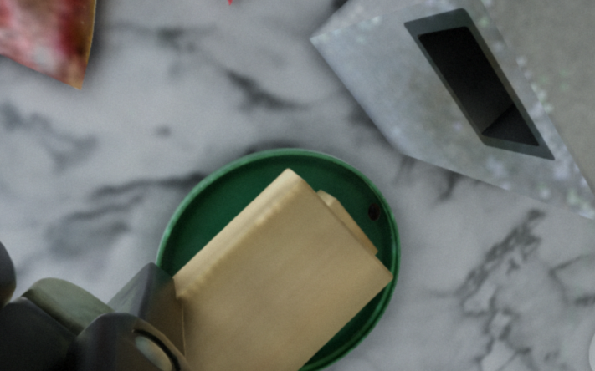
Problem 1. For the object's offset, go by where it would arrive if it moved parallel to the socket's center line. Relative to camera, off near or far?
Far
